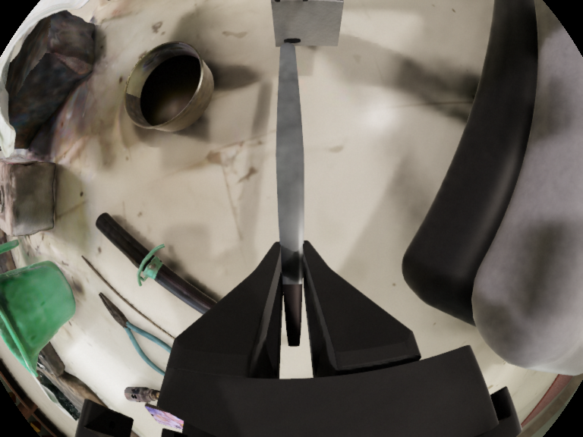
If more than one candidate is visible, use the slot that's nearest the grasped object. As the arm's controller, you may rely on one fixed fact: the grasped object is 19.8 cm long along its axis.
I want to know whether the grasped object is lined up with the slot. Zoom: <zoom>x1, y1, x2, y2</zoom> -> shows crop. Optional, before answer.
<zoom>240, 0, 340, 100</zoom>
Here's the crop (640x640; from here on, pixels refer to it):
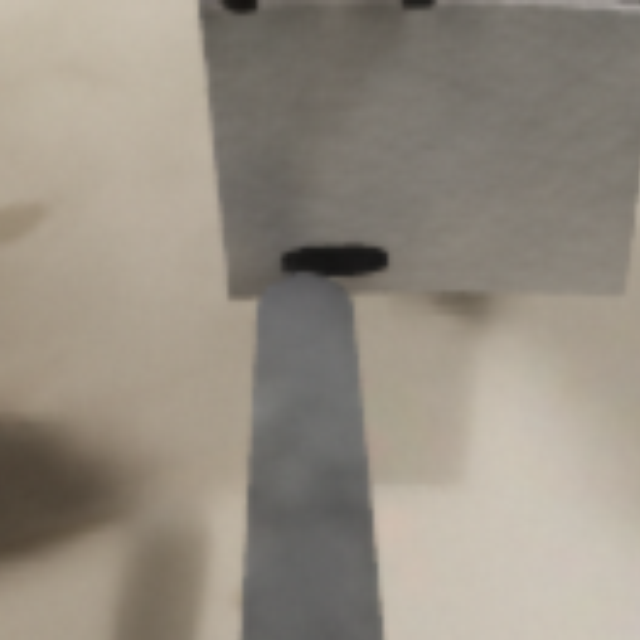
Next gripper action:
Swing the grasped object's tail end 2 deg closer to the camera, pivoting on its leading end. Move the grasped object 3.8 mm right and 2.7 mm closer to the camera. Then push it straight in.
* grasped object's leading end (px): (304, 283)
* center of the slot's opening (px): (334, 260)
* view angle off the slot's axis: 32 deg
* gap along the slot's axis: 1.0 mm
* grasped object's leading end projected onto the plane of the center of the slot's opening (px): (304, 279)
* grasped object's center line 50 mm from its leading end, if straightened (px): (314, 542)
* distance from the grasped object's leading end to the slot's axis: 4.6 mm
